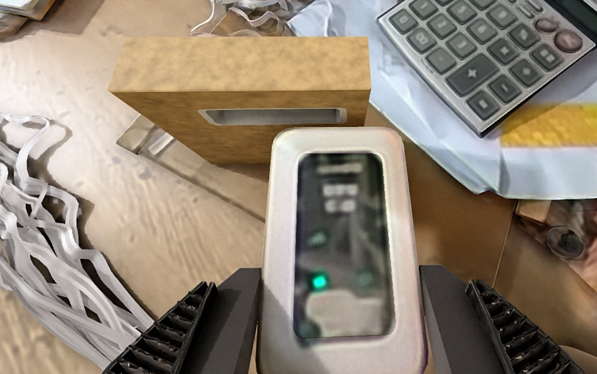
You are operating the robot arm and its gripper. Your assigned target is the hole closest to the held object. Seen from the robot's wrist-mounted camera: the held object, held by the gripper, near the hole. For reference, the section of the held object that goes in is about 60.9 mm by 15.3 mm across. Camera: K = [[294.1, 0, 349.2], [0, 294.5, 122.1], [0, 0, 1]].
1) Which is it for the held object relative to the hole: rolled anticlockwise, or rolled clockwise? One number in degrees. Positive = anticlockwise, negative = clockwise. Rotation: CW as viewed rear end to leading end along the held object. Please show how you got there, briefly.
Across its leading end, its midline runs from (285, 131) to (389, 129)
Matched to the hole, that would run from (285, 131) to (389, 129)
So it's rolled about 0°
=> 0
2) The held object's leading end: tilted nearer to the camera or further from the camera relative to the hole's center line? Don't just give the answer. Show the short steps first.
If it were straight, the held object would be seen about 67° from end-on
It's seen about 69° from end-on
Its rear end leans 69 - 67 = 2° further from the camera, so its leading end points nearer to the camera
=> nearer
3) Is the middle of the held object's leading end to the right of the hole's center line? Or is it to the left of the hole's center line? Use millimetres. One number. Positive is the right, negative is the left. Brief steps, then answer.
Leading end at (338, 130), hole at (276, 116)
Gap along the axis ≈ 6.2 mm
Pushed straight in, it lands at (337, 118)
Its miss has a component of 61.7 px to the right
Scale that way ≈ 2.06 px/mm
Offset = 61.7 / 2.06 = 30.0 mm
=> +30.0
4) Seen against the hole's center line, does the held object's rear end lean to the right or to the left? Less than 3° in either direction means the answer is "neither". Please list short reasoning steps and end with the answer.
Leading end at (338, 130)
50 mm back along its center line: (339, 240)
If it were straight, that would be at (339, 240)
The difference has a component of 0.6 px to the right
At about 2.36 px/mm, that's 0.6 / 2.36 = 0.3 mm
Its rear end leans asin(0.3 / 50) = 0° that way
=> neither
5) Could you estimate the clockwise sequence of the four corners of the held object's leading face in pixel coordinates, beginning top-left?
(283, 125), (391, 124), (386, 134), (288, 136)
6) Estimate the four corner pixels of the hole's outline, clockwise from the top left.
(203, 109), (340, 108), (340, 122), (217, 124)
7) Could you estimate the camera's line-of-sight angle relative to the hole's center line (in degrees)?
65
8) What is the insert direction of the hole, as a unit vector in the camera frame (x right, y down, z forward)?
[-0.03, -0.91, 0.41]
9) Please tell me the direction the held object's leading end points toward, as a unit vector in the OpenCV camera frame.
[-0.03, -0.92, 0.38]
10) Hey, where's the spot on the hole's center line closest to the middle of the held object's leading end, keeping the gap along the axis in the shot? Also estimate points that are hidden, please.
(275, 128)
